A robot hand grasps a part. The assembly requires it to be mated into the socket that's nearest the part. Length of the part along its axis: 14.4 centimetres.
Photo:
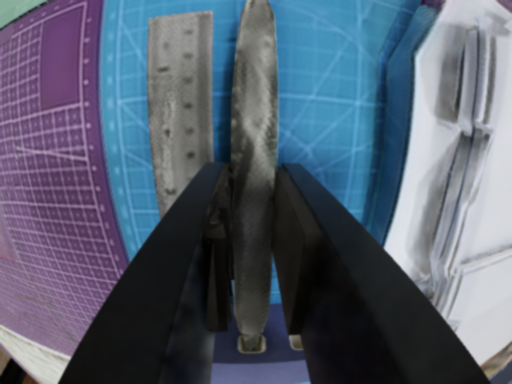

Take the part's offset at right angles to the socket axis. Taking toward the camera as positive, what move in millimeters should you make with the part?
-5 mm
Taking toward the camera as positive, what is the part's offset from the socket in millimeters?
5 mm
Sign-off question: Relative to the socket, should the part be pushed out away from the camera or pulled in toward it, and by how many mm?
Out away from the camera, 5 mm
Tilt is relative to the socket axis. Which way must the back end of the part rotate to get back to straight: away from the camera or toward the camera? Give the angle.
Toward the camera, 7.1°
